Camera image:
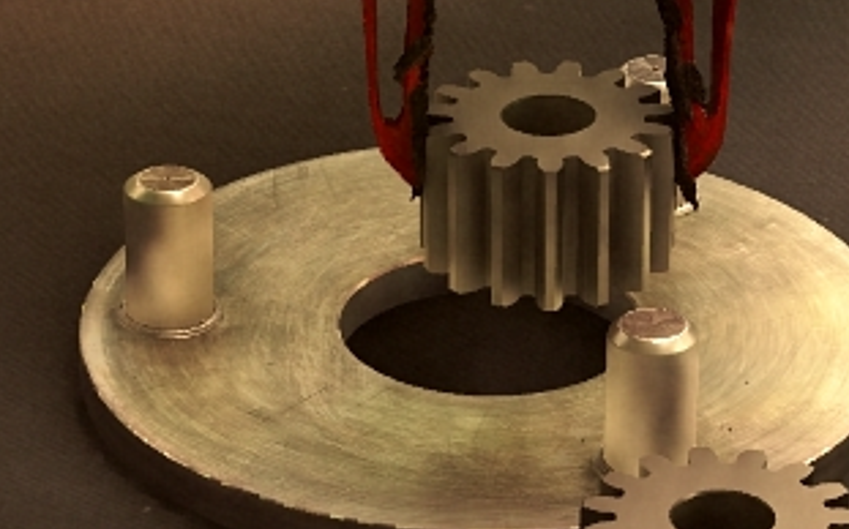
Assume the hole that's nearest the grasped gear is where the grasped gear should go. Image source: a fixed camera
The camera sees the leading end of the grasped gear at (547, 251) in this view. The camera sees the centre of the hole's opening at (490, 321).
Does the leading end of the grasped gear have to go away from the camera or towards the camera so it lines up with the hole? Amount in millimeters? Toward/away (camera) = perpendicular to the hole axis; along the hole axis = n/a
away, 3.4 mm
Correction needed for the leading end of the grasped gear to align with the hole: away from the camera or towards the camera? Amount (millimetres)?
away, 3.4 mm
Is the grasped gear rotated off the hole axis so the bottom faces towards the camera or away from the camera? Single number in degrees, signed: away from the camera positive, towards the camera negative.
0
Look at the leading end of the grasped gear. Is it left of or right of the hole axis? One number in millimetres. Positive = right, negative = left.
9.4
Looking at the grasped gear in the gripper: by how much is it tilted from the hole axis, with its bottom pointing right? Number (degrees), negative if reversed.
1
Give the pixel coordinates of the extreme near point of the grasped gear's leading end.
(547, 312)
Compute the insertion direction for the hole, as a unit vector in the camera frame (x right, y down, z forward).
[-0.03, 0.89, 0.45]
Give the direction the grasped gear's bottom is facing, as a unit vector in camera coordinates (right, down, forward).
[-0.01, 0.89, 0.45]
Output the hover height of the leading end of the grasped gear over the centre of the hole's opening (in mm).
15.1 mm
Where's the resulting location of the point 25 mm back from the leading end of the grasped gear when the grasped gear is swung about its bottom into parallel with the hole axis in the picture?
(550, 116)
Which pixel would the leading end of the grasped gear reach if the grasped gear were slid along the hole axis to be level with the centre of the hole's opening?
(546, 331)
